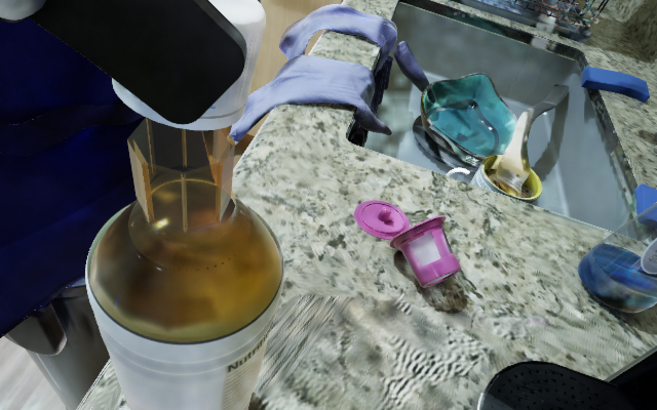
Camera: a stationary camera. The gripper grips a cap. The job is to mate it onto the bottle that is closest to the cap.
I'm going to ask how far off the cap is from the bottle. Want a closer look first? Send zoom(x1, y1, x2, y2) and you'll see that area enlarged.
zoom(80, 0, 280, 200)
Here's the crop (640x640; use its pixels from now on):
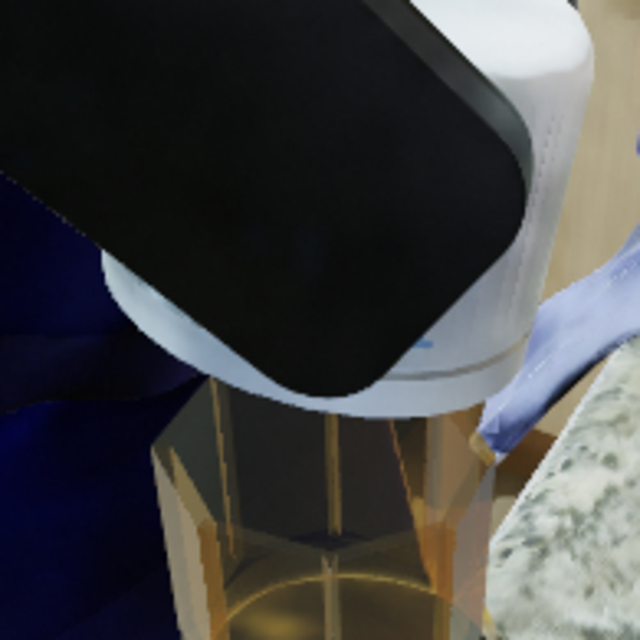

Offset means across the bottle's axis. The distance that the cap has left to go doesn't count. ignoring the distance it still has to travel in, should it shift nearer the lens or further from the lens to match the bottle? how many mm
nearer the lens, 2.3 mm

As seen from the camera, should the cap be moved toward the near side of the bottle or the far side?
near

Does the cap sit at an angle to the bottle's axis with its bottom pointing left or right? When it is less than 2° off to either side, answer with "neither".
Left

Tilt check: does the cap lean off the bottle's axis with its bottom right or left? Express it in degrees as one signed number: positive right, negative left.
-9

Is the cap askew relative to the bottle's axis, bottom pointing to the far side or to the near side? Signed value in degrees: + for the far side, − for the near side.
-4

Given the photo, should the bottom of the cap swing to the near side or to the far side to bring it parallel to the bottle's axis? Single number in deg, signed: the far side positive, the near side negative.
4

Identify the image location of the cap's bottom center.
(326, 295)

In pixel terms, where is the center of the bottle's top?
(329, 450)

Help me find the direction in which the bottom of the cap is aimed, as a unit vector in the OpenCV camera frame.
[-0.34, 0.72, 0.61]

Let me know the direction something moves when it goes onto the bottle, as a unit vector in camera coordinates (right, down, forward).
[-0.21, 0.67, 0.71]

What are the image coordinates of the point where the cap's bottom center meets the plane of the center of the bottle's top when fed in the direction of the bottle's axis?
(331, 432)
